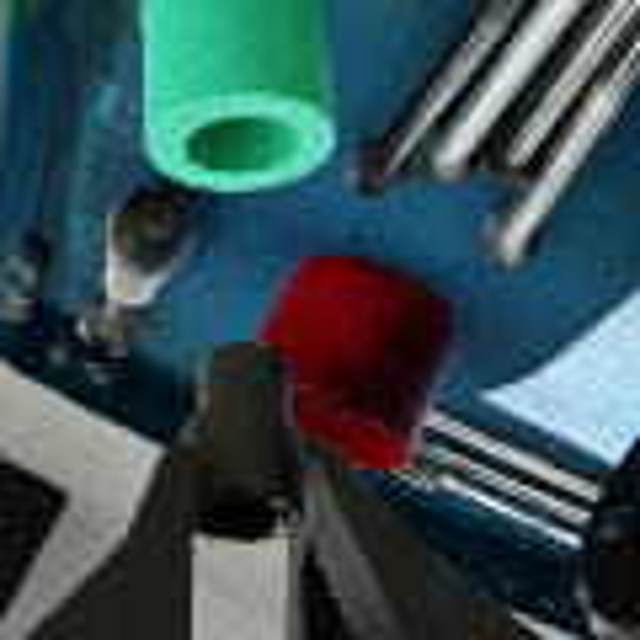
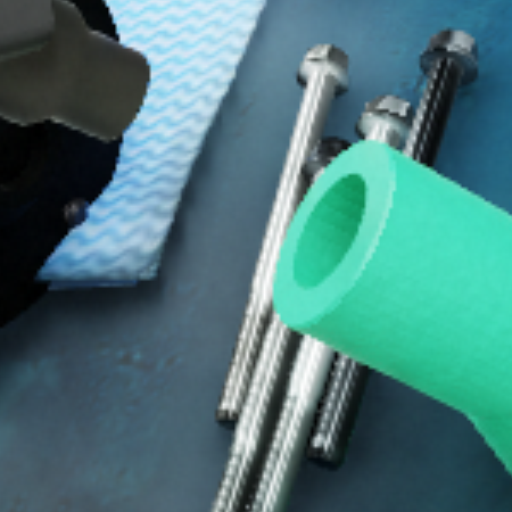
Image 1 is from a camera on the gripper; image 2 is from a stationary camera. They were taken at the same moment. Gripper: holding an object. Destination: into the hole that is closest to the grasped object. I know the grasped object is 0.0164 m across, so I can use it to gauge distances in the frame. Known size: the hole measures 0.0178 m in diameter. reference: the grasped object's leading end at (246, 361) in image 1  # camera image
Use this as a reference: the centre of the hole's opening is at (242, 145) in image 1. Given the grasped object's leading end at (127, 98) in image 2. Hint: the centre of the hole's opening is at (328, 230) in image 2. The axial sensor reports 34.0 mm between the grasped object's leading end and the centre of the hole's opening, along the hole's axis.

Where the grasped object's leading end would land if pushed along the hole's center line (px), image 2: (337, 210)
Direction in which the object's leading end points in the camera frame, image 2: [0.79, 0.36, 0.49]
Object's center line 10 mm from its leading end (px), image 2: (59, 69)
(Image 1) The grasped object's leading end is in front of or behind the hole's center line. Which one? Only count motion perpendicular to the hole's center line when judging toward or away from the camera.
Behind
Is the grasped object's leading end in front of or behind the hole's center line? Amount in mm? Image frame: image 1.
Behind, 2 mm
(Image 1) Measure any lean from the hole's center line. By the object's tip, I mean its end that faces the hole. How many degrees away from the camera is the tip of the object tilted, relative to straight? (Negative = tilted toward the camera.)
12.1°
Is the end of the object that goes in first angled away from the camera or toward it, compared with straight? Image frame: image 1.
away
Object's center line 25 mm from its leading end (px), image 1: (241, 520)
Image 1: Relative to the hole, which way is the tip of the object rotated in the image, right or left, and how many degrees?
Right, 4.8 degrees
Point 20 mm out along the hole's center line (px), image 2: (208, 166)
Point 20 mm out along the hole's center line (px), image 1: (251, 265)
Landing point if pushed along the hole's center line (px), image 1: (231, 154)
